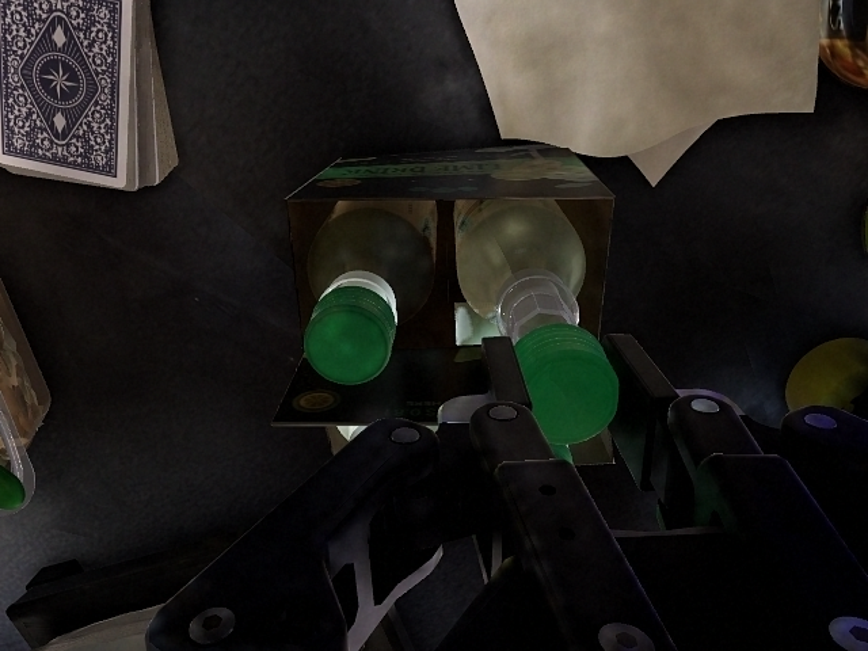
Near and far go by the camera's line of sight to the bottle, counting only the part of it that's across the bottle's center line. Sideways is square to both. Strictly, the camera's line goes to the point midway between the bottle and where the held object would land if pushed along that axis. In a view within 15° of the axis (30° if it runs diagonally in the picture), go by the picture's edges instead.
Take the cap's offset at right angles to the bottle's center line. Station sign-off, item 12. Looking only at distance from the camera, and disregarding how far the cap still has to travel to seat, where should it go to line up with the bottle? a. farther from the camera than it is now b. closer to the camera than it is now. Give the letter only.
a
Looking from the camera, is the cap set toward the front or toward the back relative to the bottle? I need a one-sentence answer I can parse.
It is set toward the front.
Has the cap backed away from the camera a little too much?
No
